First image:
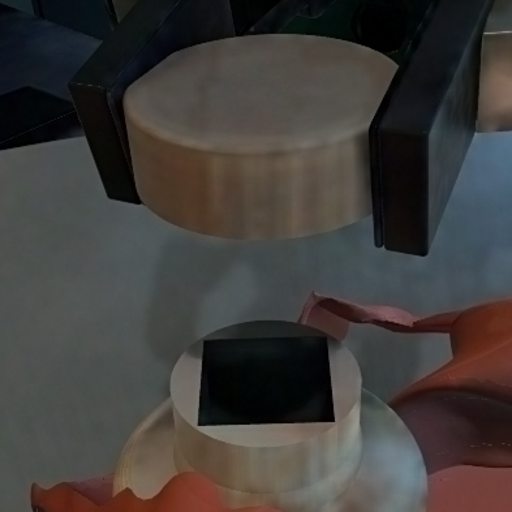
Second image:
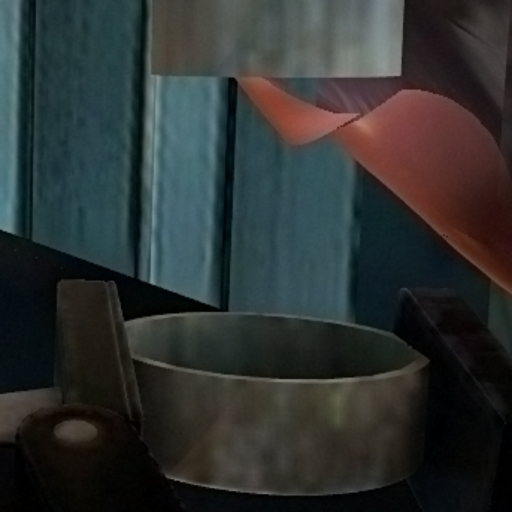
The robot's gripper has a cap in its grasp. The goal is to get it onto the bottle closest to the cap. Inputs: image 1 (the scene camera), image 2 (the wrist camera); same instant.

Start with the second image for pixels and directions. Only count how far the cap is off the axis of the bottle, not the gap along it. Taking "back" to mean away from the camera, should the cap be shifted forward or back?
back
